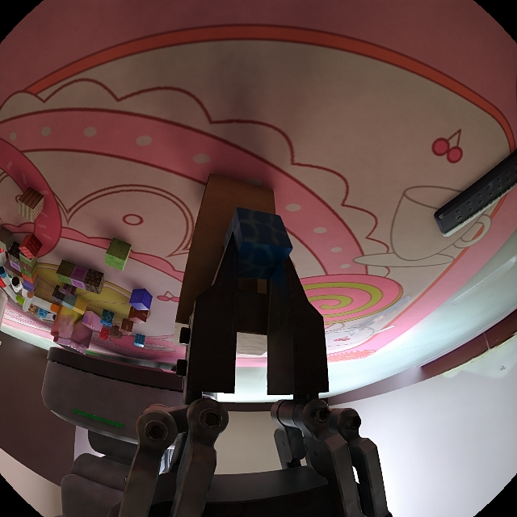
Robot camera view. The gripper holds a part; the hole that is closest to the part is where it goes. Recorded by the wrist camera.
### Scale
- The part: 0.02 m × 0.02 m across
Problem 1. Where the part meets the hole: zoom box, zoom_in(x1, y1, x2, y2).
zoom_in(180, 220, 300, 340)
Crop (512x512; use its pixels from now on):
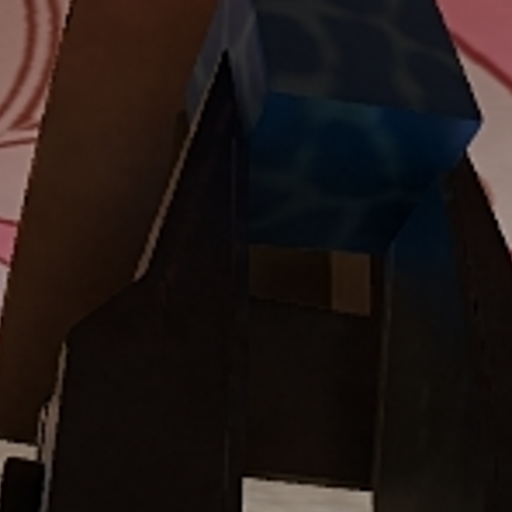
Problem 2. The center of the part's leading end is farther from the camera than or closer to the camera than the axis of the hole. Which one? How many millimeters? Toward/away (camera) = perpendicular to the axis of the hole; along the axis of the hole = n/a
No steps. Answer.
0.1 mm farther
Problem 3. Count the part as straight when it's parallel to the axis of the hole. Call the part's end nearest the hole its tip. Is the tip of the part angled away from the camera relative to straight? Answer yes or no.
no
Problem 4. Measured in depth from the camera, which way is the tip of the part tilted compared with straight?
Toward the camera
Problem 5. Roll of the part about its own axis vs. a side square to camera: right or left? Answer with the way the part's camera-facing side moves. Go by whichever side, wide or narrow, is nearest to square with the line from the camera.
Right
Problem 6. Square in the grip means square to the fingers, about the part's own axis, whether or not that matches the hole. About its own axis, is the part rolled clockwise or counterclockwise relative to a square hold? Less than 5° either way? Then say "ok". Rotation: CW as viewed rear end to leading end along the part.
Counterclockwise
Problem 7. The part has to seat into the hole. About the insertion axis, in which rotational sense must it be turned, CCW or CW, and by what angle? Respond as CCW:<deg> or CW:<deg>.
CW:9
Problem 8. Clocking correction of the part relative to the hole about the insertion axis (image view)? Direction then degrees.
CW 9 deg
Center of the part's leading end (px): x=286, y=173
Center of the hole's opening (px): x=270, y=209
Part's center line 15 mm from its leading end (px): x=340, y=67
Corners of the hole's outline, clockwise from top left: x=176, y=108, x=365, y=149, x=371, y=316, x=157, y=279
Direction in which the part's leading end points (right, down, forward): [-0.36, 0.65, 0.67]
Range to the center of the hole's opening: 10.5 cm
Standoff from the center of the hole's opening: 6.1 mm
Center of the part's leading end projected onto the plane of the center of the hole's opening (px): x=268, y=207
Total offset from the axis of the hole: 0.2 mm
